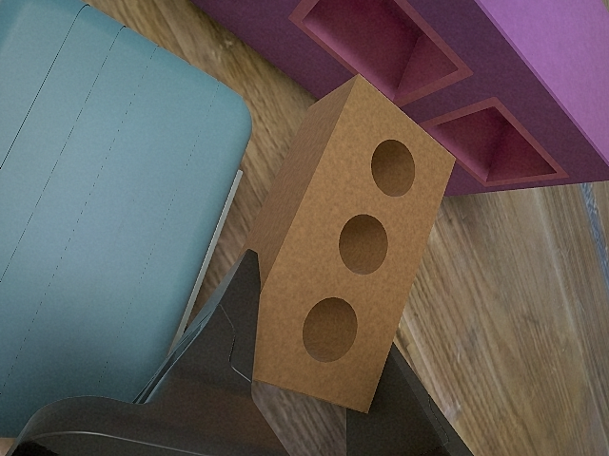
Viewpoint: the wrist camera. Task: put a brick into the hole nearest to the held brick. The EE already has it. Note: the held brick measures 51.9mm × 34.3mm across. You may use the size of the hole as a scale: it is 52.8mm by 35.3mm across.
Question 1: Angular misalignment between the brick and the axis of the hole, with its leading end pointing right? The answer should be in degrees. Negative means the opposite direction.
0
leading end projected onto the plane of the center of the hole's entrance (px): [402, 78]
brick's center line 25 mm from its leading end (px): [358, 186]
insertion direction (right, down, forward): [0.39, -0.90, 0.20]
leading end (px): [380, 131]
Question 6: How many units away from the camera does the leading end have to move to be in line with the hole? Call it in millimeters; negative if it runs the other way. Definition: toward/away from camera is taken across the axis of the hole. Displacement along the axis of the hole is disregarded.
-11.9
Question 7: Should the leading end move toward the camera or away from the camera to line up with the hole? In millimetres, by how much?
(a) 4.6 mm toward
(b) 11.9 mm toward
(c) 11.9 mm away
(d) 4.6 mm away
b
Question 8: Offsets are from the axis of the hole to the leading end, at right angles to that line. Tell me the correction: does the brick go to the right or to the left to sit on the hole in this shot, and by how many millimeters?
To the left, 14.3 millimeters
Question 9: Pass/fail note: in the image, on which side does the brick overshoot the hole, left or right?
Right
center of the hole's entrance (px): [377, 44]
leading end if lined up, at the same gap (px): [352, 101]
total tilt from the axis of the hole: 1 degree
